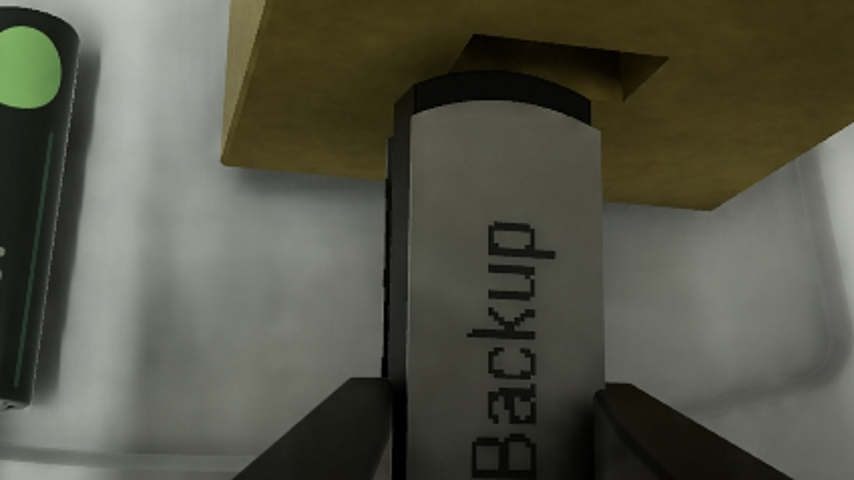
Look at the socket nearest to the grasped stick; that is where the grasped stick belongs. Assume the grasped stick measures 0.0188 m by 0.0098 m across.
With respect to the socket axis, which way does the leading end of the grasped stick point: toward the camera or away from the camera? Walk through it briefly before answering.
If it were straight, the grasped stick would be seen about 65° from end-on
It's seen about 73° from end-on
Its rear end leans 73 - 65 = 8° away from the camera, so its leading end points toward the camera
Final answer: toward
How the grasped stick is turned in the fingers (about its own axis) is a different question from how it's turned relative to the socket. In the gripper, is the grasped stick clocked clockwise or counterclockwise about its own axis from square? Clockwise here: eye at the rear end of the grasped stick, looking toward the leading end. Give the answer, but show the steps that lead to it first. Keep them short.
Across its leading end, its midline runs from (419, 74) to (560, 88)
Square in the fingers, that would run from (416, 79) to (566, 82)
So it's rolled about 15° clockwise
Final answer: clockwise
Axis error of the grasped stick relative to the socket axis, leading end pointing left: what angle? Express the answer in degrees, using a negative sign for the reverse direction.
-2
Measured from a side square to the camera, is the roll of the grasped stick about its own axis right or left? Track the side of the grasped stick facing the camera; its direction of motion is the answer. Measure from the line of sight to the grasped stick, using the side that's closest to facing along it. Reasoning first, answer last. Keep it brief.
Across its leading end, its midline runs from (419, 74) to (560, 88)
Square to the camera, that would run from (416, 81) to (566, 80)
So it's rolled about 20° right
Final answer: right
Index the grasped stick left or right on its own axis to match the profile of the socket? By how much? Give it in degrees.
left, 1°
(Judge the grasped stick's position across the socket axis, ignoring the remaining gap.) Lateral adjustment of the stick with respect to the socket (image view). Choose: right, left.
Right
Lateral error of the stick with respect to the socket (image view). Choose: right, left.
Left
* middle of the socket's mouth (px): (553, 70)
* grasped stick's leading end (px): (491, 81)
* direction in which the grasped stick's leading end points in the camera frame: [0.03, -0.98, 0.20]
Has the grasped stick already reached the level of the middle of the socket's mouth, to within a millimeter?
yes
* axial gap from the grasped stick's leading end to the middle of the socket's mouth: 1.0 mm
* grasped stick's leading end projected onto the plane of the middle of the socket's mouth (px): (491, 72)
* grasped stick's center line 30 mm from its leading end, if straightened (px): (498, 383)
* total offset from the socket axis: 6.1 mm
